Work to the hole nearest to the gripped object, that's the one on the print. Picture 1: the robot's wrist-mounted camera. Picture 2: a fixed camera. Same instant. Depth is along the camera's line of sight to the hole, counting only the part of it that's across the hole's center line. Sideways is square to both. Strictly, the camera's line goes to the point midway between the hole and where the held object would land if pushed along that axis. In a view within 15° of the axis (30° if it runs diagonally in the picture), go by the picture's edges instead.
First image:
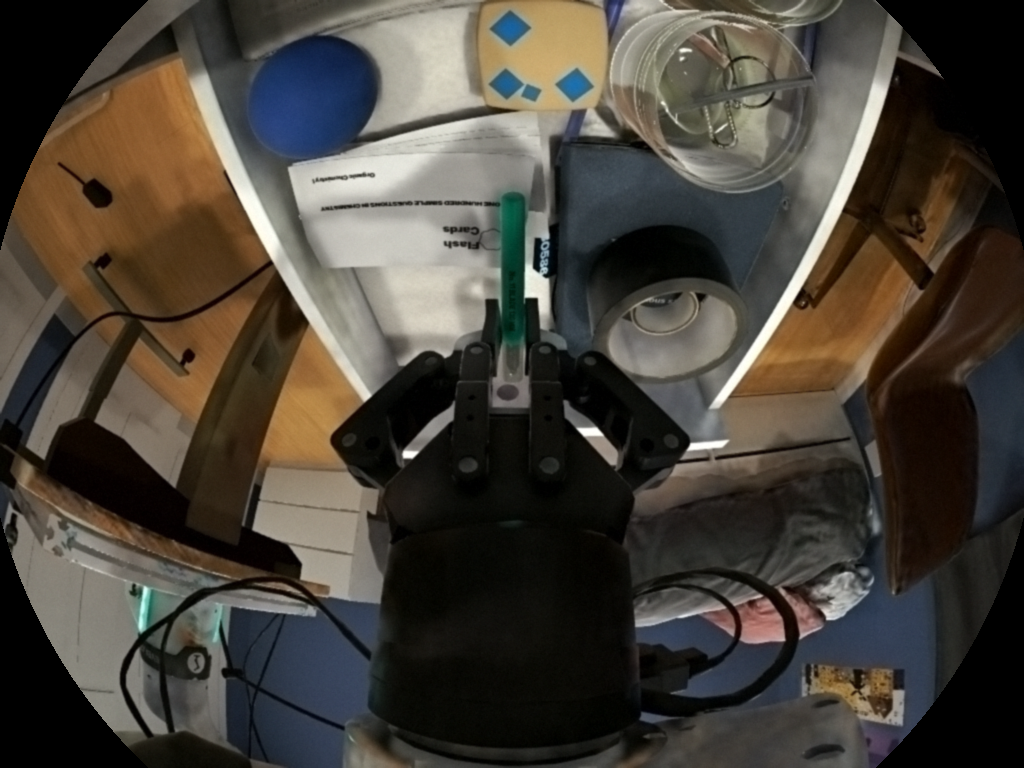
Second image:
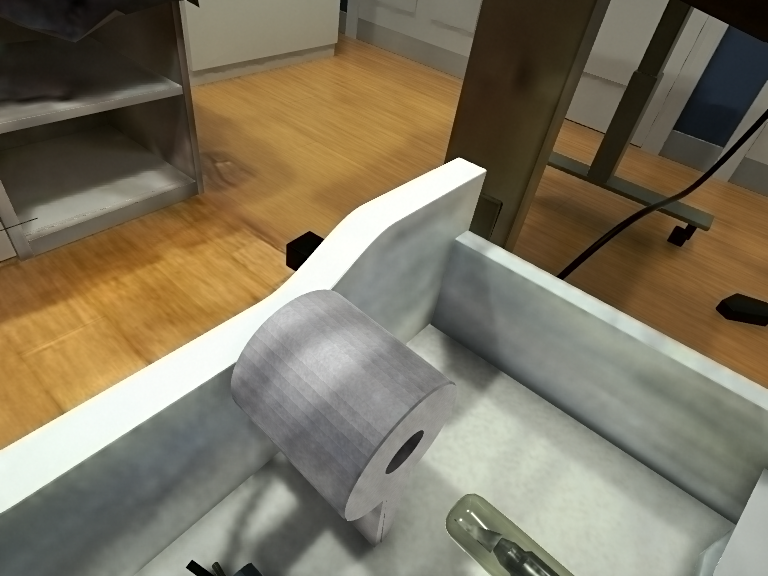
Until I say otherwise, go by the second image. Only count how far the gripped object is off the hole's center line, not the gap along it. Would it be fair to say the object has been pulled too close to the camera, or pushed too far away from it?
pulled

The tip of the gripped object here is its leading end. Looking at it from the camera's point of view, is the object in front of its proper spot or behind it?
front

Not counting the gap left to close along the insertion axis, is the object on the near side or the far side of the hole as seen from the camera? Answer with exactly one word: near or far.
near

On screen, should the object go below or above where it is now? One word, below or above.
above
